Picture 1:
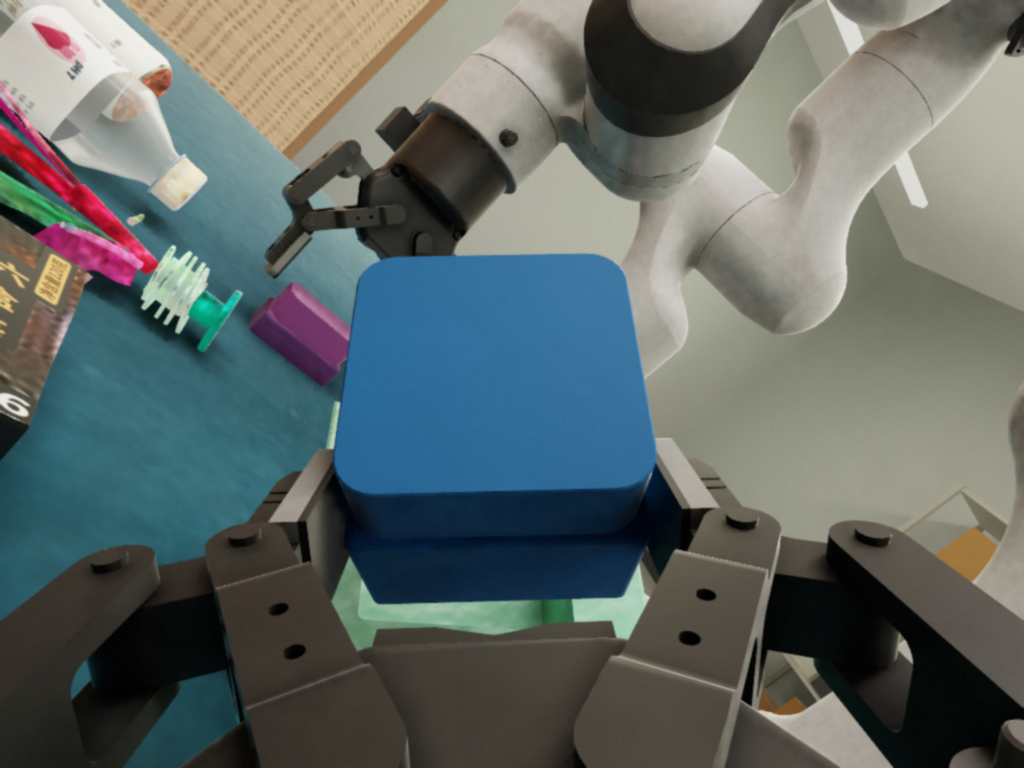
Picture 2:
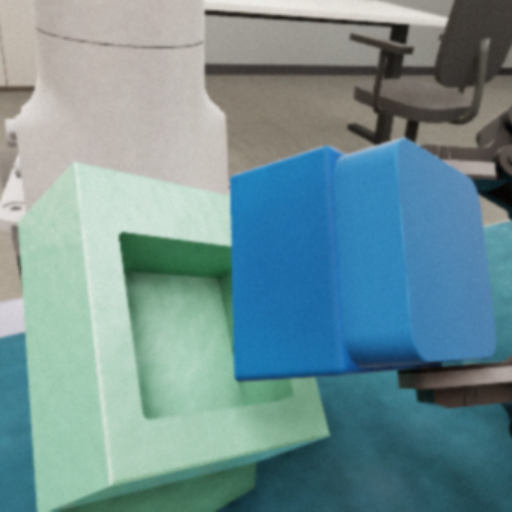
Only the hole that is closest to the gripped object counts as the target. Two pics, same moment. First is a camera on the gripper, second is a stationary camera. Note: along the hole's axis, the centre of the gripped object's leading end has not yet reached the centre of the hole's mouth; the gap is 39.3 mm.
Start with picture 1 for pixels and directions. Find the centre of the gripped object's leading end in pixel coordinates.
[497, 485]
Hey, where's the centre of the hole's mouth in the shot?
[470, 527]
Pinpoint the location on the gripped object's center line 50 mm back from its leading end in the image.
[494, 385]
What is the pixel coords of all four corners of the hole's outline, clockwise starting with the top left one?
[378, 434], [557, 456], [575, 632], [357, 619]
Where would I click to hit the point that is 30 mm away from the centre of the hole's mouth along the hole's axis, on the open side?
[491, 478]
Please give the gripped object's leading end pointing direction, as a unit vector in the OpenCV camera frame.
[0.00, 0.57, 0.82]
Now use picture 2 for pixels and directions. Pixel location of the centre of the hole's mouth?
[212, 320]
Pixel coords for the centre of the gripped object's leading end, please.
[297, 282]
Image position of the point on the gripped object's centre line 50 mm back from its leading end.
[422, 261]
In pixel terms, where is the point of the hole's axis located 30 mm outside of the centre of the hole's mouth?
[262, 290]
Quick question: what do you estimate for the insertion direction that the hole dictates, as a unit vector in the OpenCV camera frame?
[-0.73, 0.43, 0.53]
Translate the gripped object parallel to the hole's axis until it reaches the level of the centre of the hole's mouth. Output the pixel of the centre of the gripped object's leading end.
[230, 321]
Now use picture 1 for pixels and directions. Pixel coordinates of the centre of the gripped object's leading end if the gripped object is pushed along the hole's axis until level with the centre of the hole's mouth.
[469, 550]
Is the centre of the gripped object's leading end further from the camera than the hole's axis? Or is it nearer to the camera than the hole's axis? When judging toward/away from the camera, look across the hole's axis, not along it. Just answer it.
nearer
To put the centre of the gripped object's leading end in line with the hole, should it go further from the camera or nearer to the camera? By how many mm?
further, 8.1 mm
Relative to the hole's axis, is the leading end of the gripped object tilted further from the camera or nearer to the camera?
further
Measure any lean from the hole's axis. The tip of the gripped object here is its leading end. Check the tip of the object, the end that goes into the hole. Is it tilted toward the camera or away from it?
Away from it
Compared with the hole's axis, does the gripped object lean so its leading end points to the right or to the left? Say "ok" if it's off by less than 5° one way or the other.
right
